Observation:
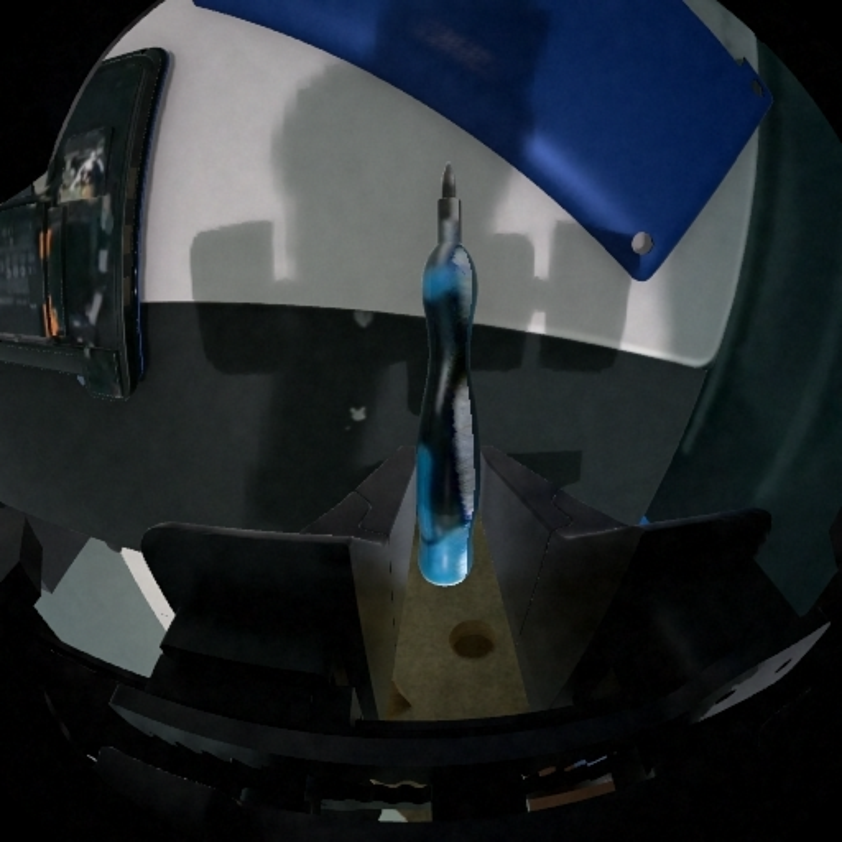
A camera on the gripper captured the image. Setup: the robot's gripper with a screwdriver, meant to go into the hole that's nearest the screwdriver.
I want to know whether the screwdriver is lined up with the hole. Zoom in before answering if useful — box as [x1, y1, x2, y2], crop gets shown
[250, 300, 640, 690]
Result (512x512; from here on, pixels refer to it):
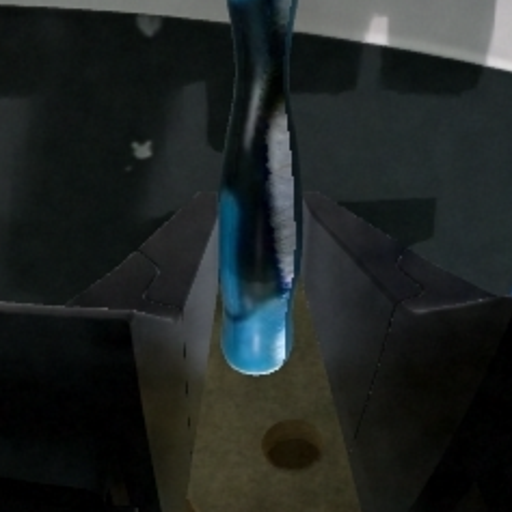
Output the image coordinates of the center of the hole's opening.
(292,444)
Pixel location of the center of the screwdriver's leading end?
(255,360)
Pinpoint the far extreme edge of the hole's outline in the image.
(289,419)
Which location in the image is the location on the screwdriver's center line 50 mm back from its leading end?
(262,166)
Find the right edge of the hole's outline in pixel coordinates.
(323,439)
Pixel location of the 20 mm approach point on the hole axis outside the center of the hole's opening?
(289,408)
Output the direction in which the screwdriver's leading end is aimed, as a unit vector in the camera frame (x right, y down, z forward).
[0.00, 0.96, 0.28]
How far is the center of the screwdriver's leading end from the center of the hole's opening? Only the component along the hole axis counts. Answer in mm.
34.3 mm
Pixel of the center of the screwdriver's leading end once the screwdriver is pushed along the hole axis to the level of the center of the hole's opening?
(265,428)
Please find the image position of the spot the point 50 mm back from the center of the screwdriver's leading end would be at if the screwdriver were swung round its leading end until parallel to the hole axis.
(231,191)
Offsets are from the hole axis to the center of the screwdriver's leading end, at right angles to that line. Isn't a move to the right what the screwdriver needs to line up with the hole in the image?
Yes
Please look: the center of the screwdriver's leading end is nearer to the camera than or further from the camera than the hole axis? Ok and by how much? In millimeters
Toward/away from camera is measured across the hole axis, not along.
Further, 6.4 mm
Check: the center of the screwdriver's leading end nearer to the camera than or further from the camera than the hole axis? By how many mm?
Further, 6.4 mm
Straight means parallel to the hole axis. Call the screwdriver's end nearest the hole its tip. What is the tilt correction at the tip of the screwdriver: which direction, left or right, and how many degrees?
Right, 8°
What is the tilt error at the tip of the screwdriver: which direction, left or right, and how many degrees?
Left, 8°
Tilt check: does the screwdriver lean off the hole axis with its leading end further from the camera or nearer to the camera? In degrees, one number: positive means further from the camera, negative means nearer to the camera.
-12
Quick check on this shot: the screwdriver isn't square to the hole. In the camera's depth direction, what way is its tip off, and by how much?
Toward the camera, 12°
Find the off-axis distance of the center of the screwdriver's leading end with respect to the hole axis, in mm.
9.6 mm
